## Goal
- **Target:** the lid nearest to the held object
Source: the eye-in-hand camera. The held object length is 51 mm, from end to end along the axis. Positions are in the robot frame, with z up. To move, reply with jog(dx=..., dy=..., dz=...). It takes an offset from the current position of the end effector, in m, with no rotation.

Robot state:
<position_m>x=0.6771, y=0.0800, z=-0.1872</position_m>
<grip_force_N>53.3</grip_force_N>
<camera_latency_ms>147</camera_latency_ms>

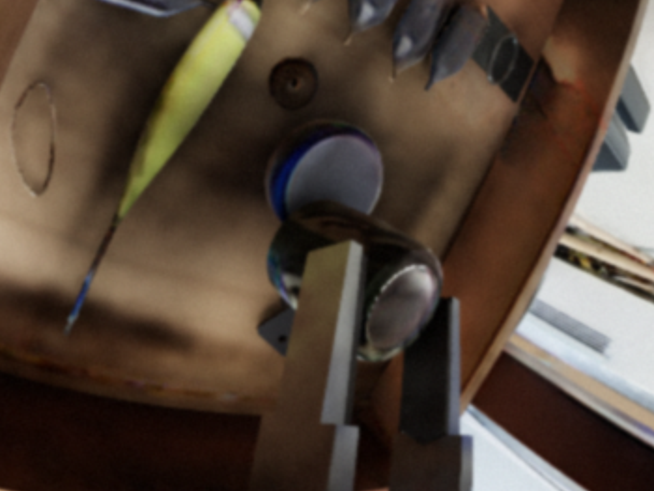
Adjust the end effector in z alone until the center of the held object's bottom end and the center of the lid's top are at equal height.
jog(dx=0.0000, dy=0.0000, dz=-0.0044)
